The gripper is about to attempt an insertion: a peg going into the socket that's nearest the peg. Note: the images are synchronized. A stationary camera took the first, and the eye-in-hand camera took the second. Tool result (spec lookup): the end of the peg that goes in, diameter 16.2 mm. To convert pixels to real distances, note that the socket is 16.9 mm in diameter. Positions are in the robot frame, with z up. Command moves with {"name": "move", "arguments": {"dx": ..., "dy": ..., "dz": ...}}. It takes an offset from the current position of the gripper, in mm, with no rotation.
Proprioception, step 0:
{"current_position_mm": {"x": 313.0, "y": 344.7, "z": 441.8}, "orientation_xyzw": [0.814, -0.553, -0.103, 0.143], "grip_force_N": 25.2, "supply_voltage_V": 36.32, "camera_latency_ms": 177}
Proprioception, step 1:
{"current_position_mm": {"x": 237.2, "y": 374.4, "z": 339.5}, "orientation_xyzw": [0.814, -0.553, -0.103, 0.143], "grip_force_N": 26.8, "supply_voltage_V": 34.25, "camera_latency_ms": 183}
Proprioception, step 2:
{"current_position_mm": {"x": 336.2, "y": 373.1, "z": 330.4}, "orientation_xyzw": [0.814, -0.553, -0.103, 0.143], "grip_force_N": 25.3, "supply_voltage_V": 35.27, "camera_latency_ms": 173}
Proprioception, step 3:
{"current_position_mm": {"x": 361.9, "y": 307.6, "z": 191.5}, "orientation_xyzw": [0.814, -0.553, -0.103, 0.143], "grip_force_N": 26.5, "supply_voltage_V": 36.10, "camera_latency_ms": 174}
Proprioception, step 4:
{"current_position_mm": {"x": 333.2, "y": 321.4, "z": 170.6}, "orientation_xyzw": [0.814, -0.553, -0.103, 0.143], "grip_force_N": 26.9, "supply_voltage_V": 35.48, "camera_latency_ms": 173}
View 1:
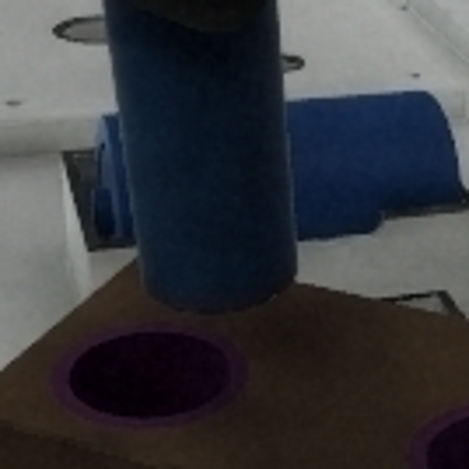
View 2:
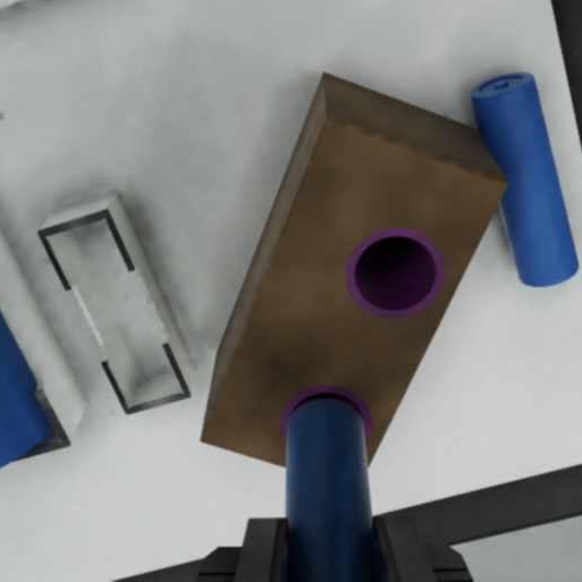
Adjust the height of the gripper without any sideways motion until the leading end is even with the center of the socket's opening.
{"name": "move", "arguments": {"dx": 0.0, "dy": 0.0, "dz": -11.7}}
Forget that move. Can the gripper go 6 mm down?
{"name": "move", "arguments": {"dx": 0.0, "dy": 0.0, "dz": -6.0}}
